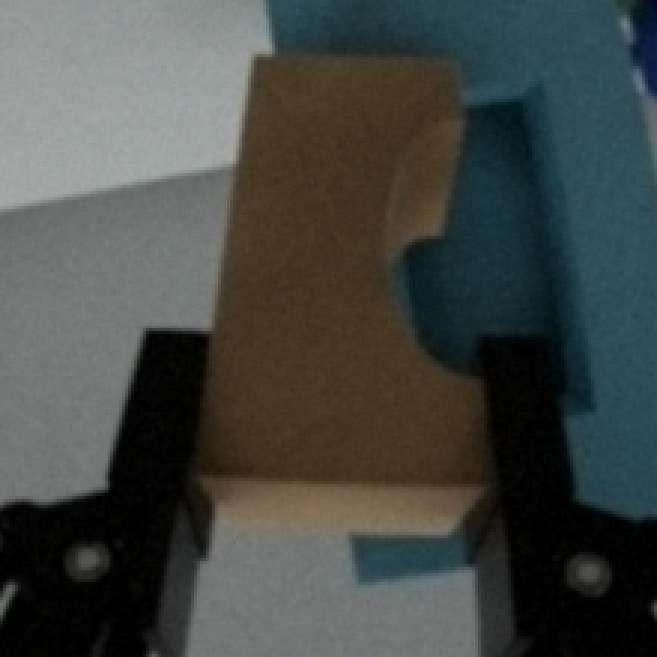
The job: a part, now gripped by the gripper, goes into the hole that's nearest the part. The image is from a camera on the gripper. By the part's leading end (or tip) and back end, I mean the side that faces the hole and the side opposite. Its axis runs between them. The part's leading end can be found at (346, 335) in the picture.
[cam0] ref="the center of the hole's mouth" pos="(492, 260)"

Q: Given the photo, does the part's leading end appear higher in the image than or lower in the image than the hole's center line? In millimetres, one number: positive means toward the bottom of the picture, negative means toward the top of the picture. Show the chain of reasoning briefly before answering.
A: Leading end at (346, 335), hole at (492, 260)
Gap along the axis ≈ 15.6 mm
Pushed straight in, it lands at (347, 325)
Its miss has a component of 63.7 px toward the bottom of the picture
Scale that way ≈ 5.89 px/mm
Offset = 63.7 / 5.89 = 10.8 mm
So: 10.8
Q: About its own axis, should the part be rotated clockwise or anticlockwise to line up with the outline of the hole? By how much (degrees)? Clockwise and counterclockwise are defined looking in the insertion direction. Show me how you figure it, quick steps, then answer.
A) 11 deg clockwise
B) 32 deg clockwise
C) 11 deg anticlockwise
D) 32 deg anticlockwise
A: Across its leading end, its midline runs from (248, 330) to (444, 338)
Matched to the hole, that would run from (248, 348) to (441, 321)
So it's rolled about 11° clockwise
So: C
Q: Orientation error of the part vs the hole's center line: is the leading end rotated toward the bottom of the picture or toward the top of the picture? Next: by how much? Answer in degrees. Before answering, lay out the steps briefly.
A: Leading end at (346, 335)
20 mm back along its center line: (349, 266)
If it were straight, that would be at (344, 353)
The difference has a component of 84.7 px toward the top of the picture
At about 8.12 px/mm, that's 84.7 / 8.12 = 10.4 mm
Its back end leans asin(10.4 / 20) = 31° that way, so its leading end points toward the bottom of the picture
So: down, 31 deg
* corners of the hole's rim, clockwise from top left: (376, 102), (542, 76), (596, 411), (431, 445)
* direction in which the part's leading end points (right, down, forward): [0.06, 0.59, 0.81]
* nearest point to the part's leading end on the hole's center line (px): (511, 260)
